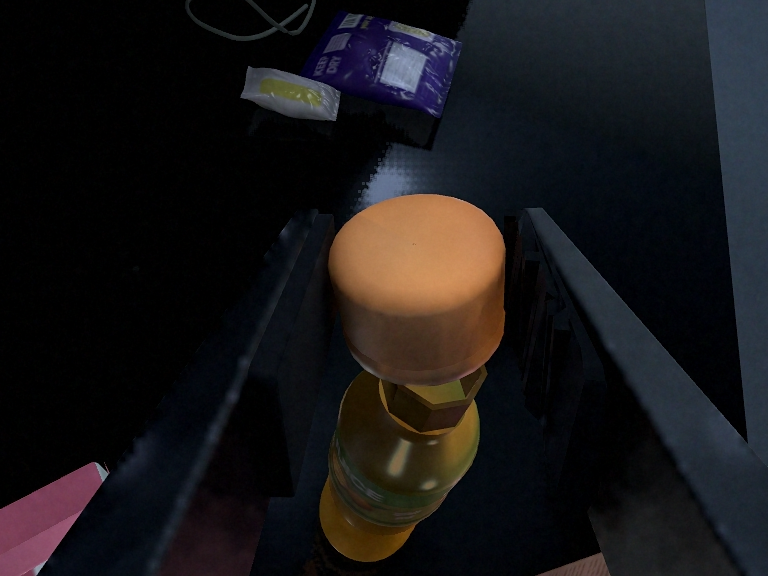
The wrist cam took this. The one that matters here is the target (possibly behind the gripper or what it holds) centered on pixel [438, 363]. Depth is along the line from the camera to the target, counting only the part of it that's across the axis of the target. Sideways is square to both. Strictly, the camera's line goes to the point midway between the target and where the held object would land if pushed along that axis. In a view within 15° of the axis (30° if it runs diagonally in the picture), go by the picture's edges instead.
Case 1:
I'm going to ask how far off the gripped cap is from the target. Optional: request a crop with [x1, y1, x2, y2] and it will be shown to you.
[250, 210, 580, 540]
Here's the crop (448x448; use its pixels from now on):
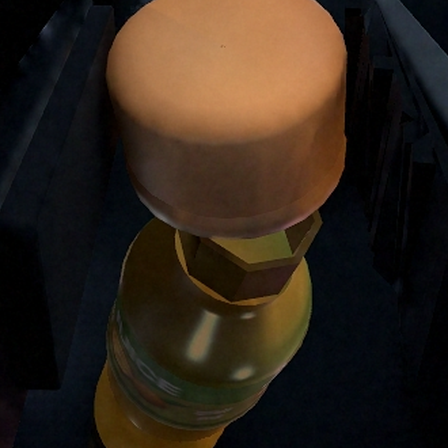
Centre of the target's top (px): (256, 207)
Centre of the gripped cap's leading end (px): (234, 146)
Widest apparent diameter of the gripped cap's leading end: 219 px
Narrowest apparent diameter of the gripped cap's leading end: 167 px
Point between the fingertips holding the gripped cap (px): (228, 67)
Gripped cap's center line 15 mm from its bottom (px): (225, 70)
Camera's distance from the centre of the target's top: 13.1 cm
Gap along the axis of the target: 31.4 mm
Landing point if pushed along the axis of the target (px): (198, 241)
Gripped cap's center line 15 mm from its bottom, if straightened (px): (258, 82)
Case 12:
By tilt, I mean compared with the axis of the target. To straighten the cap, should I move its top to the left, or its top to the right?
Top to the right
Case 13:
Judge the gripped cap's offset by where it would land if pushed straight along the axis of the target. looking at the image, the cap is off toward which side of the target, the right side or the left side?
the left side
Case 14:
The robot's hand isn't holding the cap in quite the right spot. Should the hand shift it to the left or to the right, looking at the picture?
It should shift it to the right.
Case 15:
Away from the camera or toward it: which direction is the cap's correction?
Away from the camera.
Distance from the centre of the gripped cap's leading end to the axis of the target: 13.4 mm
